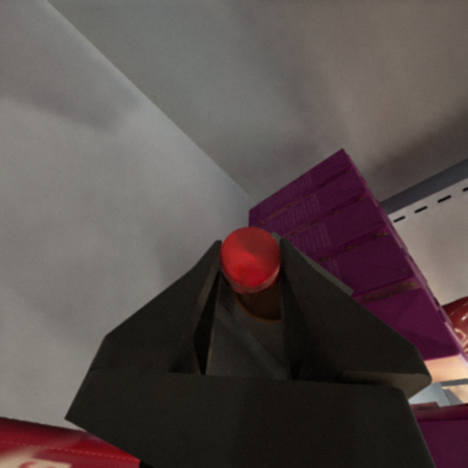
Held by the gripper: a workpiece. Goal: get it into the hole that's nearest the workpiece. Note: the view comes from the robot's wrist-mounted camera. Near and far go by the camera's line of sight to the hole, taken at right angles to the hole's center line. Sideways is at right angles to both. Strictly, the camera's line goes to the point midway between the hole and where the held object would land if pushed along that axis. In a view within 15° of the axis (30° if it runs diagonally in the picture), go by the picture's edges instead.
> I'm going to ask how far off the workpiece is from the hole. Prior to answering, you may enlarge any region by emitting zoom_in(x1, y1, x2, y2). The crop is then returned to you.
zoom_in(110, 180, 330, 400)
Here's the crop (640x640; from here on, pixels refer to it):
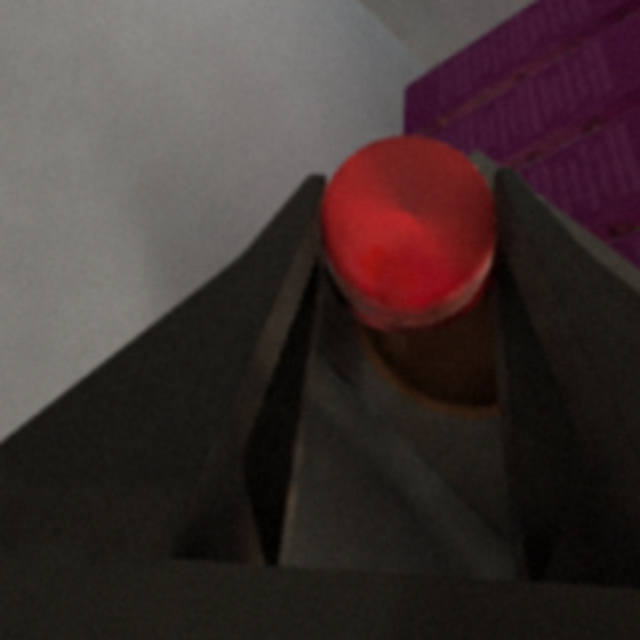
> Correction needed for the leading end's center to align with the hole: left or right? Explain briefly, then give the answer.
Leading end at [407, 248], hole at [453, 317]
Gap along the axis ≈ 17.2 mm
Pushed straight in, it lands at [388, 298]
Its miss has a component of 67.5 px left
Scale that way ≈ 4.89 px/mm
Offset = 67.5 / 4.89 = 13.8 mm
Answer: Right
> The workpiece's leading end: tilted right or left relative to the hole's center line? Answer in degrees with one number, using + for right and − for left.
3
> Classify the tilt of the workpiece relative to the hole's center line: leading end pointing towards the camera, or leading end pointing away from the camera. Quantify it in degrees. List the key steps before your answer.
If it were straight, the workpiece would be seen about 41° from end-on
It's seen about 15° from end-on
Its back end leans 41 - 15 = 26° towards the camera, so its leading end points away from the camera
Answer: Away, 26°
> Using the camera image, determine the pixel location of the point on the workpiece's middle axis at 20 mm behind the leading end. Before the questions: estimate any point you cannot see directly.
[408, 217]
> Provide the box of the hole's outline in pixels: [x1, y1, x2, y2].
[362, 243, 543, 406]
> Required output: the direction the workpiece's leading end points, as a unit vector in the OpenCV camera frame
[0.05, 0.37, 0.93]
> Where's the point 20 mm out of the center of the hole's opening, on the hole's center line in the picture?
[483, 259]
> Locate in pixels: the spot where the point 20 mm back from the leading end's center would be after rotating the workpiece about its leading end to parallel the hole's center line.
[434, 176]
